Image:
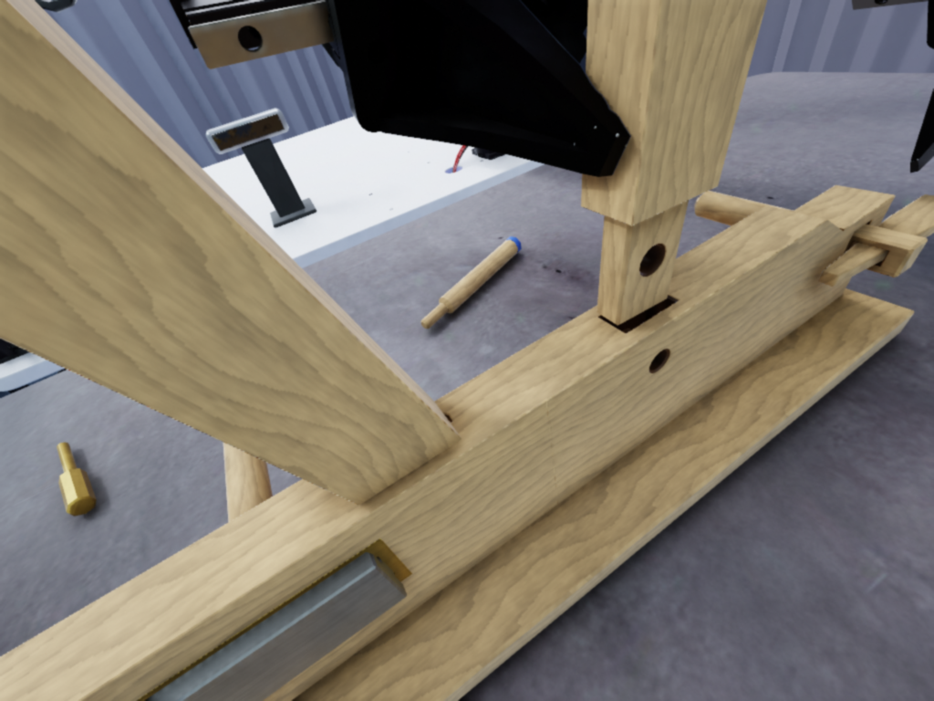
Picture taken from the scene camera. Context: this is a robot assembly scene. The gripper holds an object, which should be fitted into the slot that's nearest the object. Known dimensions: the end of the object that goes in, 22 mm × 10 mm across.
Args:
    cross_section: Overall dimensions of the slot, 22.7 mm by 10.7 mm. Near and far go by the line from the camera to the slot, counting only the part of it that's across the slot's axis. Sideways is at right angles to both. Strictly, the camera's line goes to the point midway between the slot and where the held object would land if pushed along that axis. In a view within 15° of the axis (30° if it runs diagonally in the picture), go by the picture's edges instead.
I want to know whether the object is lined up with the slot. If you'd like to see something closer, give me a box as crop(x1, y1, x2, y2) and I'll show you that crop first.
crop(410, 0, 860, 450)
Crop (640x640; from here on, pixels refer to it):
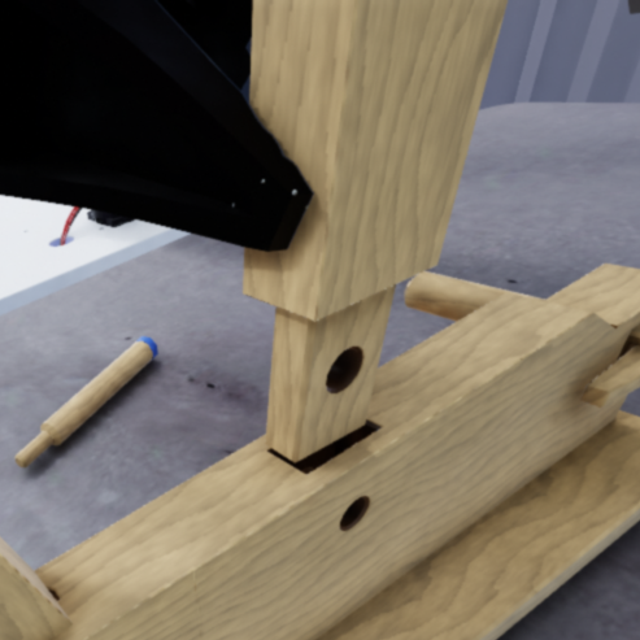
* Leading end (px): [314, 436]
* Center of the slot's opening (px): [324, 438]
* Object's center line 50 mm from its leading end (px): [350, 198]
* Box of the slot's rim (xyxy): [269, 407, 380, 472]
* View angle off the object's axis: 53.7 degrees
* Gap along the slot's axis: 2.3 mm
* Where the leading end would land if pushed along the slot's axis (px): [313, 444]
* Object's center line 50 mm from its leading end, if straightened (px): [336, 201]
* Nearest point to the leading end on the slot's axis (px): [325, 430]

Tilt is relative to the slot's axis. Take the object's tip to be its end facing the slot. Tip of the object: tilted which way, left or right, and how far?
2.3° to the left

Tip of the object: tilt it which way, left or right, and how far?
2.3° to the right

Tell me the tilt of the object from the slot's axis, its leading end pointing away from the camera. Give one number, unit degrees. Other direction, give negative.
-1.3

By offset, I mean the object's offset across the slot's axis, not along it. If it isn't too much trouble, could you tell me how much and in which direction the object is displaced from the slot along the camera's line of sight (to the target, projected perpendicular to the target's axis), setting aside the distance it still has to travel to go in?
2.3 mm toward the camera

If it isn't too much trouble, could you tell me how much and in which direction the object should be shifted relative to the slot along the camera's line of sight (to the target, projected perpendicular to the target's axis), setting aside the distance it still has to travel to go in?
2.3 mm away from the camera

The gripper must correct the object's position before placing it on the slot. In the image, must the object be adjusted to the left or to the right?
To the right
